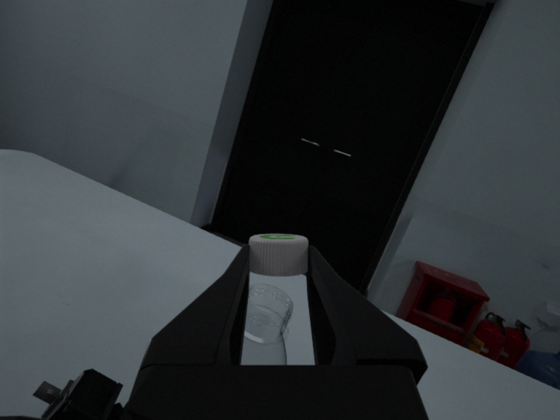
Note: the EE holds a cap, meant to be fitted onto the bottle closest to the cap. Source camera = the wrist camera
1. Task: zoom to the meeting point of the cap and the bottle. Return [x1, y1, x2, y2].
[190, 210, 330, 350]
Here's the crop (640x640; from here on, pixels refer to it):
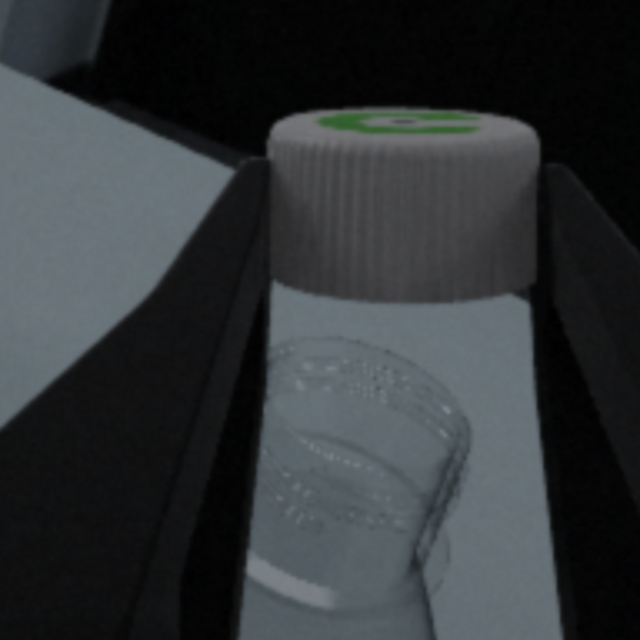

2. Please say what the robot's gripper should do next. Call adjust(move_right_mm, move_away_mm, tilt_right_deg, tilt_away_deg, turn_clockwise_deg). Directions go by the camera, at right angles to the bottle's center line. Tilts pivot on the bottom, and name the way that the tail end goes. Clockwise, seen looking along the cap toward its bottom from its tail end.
adjust(1.0, 0.1, 18, -11, 0)

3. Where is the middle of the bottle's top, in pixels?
[363, 400]

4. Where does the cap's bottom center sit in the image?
[401, 269]

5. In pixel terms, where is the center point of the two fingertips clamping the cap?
[403, 202]

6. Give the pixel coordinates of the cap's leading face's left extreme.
[266, 263]

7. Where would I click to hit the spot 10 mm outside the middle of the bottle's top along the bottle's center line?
[389, 328]

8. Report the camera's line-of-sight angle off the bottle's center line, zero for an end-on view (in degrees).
59.4°

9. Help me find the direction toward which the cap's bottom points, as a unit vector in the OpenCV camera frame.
[-0.02, 1.00, 0.03]

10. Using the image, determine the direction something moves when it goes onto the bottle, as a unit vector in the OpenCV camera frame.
[-0.31, 0.92, 0.25]

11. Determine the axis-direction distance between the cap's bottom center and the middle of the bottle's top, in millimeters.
17.6 mm

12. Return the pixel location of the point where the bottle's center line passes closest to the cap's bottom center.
[409, 271]

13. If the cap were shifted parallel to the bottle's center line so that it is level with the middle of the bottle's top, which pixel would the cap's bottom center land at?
[355, 397]

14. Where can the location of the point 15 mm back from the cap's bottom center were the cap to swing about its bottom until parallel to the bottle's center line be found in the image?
[442, 153]
